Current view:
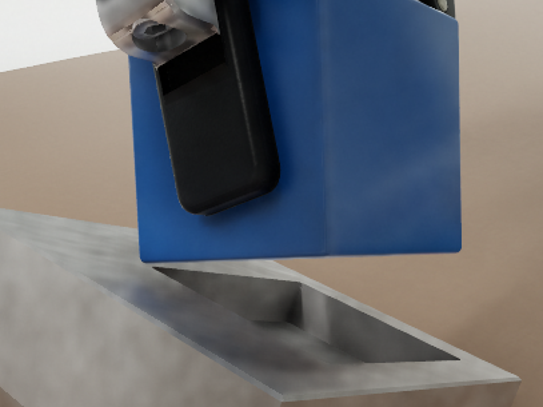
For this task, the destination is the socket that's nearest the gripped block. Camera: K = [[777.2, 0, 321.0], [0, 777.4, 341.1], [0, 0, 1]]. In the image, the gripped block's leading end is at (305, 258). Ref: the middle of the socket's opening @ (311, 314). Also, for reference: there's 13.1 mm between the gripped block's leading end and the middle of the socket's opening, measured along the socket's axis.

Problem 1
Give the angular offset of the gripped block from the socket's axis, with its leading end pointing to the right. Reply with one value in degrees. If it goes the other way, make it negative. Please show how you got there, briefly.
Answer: Leading end at (305, 258)
30 mm back along its center line: (299, 112)
If it were straight, that would be at (350, 118)
The difference has a component of 51.1 px to the left
At about 4.91 px/mm, that's 51.1 / 4.91 = 10.4 mm
Its back end leans asin(10.4 / 30) = 20° that way, so its leading end points to the right
Final answer: +20
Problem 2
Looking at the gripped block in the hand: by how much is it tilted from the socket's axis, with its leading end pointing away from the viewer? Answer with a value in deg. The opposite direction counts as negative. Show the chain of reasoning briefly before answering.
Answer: If it were straight, the gripped block would be seen about 82° from end-on
It's seen about 90° from end-on
Its back end leans 90 - 82 = 8° away from the viewer, so its leading end points toward the viewer
Final answer: -8
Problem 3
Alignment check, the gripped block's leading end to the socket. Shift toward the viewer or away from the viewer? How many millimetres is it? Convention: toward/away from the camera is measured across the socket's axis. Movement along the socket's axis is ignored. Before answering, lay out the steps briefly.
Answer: Leading end at (305, 258), socket at (311, 314)
Gap along the axis ≈ 13.1 mm
Pushed straight in, it lands at (286, 316)
Its miss has a component of 9.5 px toward the viewer
Scale that way ≈ 0.94 px/mm
Offset = 9.5 / 0.94 = 10.1 mm
Final answer: 10.1 mm away
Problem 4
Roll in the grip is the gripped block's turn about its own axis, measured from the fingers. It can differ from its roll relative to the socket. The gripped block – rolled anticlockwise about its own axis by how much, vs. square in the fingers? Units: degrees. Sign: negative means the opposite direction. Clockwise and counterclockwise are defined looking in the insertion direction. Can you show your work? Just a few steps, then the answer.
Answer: Across its leading end, its midline runs from (221, 261) to (405, 255)
Square in the fingers, that would run from (220, 261) to (405, 255)
So it's rolled about 1° clockwise
Final answer: -1
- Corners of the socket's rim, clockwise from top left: (148, 265), (300, 281), (463, 360), (328, 364)
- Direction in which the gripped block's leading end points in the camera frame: [0.03, 0.99, 0.10]
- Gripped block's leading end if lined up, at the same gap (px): (329, 260)
